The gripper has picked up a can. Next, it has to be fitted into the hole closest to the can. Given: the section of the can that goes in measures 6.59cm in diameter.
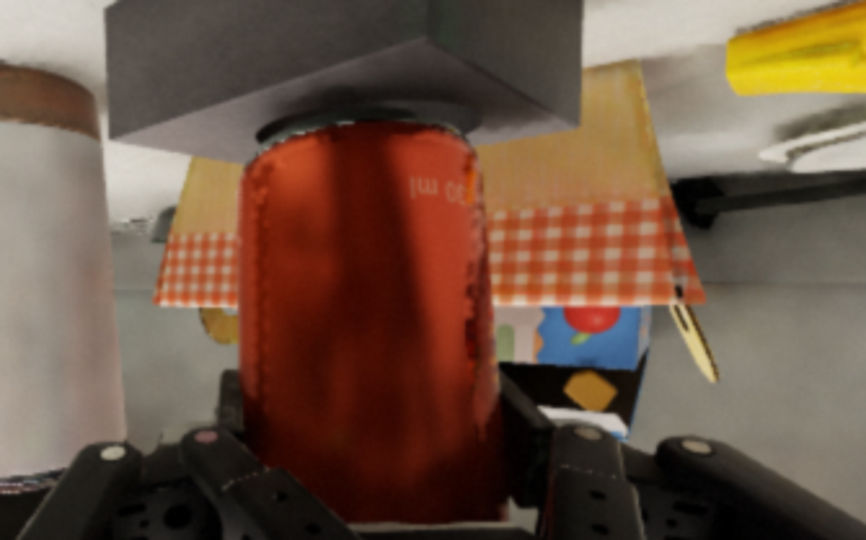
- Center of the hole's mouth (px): (364, 133)
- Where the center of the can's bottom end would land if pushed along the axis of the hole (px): (352, 118)
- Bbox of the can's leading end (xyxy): [255, 102, 455, 190]
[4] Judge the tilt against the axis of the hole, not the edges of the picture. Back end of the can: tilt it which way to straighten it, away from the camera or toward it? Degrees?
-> Away from the camera, 13°
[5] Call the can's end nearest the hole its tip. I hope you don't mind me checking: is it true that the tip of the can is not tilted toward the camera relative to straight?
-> Yes
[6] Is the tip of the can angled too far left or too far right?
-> Too far left
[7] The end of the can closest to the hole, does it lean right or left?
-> It leans left.
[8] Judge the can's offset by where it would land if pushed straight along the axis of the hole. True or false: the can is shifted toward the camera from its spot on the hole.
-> True
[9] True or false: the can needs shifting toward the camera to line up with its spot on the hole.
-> False
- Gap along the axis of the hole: 9.6 mm
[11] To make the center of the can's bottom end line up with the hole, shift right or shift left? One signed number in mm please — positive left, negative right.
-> -3.6
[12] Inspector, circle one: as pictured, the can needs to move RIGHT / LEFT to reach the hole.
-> Right
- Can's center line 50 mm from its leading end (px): (360, 328)
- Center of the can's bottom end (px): (352, 153)
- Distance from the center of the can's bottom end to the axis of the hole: 18.6 mm
